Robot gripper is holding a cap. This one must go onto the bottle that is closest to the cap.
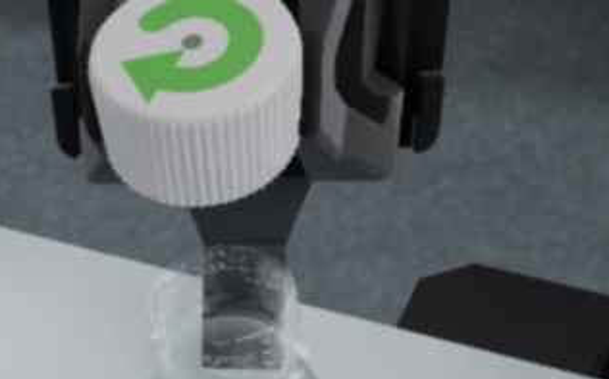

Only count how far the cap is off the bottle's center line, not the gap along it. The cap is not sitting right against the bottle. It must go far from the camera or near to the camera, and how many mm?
Near to the camera, by 5 mm.

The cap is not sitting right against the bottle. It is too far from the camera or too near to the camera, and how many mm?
Too far from the camera, by 5 mm.

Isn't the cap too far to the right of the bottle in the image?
No

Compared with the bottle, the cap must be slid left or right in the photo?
Right

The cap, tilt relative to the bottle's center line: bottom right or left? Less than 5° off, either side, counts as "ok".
ok

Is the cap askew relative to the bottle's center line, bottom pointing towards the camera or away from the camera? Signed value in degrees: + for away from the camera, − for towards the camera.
12

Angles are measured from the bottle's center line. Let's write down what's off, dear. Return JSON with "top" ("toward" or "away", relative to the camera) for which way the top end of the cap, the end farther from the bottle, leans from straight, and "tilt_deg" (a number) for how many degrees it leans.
{"top": "toward", "tilt_deg": 12}
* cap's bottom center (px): (202, 131)
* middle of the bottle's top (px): (222, 291)
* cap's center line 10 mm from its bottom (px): (196, 81)
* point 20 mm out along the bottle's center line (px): (216, 203)
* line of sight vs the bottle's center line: 47°
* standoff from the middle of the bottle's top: 31 mm
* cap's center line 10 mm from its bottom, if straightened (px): (197, 73)
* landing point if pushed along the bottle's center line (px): (212, 274)
